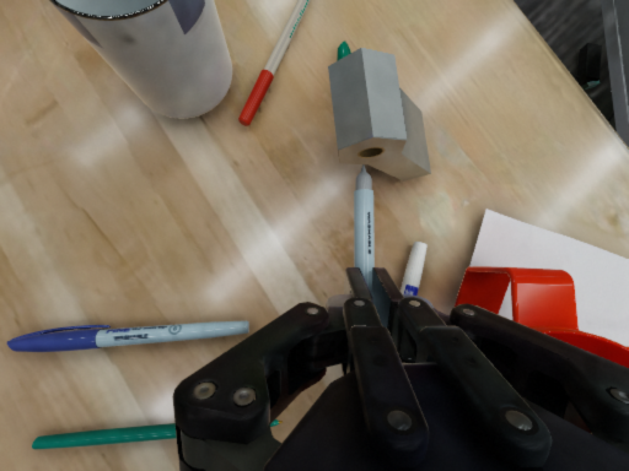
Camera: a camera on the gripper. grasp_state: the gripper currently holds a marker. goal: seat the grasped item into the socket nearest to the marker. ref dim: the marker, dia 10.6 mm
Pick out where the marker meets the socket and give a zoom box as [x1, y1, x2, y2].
[310, 130, 440, 260]
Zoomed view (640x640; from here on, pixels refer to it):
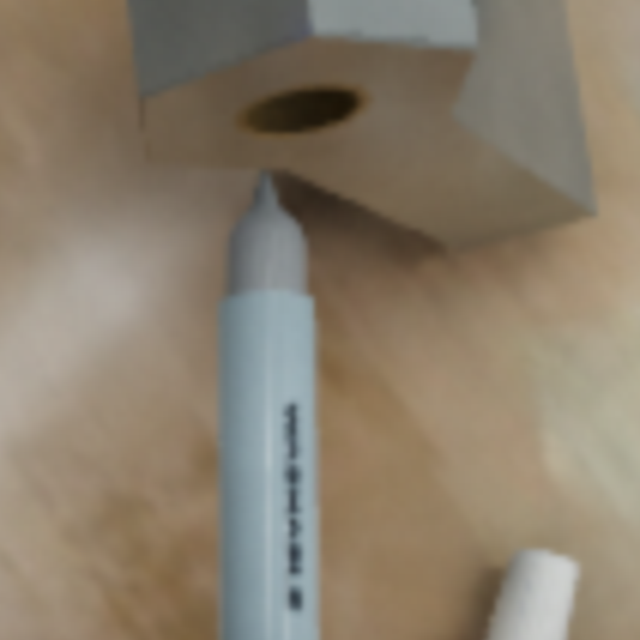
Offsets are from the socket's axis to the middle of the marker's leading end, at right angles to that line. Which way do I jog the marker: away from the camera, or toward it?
toward
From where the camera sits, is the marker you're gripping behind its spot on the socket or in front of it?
Behind
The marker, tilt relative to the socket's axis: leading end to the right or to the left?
Right
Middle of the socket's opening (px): (302, 111)
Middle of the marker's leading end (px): (264, 173)
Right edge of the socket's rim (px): (360, 101)
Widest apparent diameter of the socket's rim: 118 px
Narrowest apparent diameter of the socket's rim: 41 px
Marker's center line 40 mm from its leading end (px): (266, 533)
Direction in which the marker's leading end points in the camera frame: [0.01, -0.99, 0.12]
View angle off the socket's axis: 70°
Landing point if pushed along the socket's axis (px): (260, 138)
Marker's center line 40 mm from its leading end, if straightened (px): (309, 530)
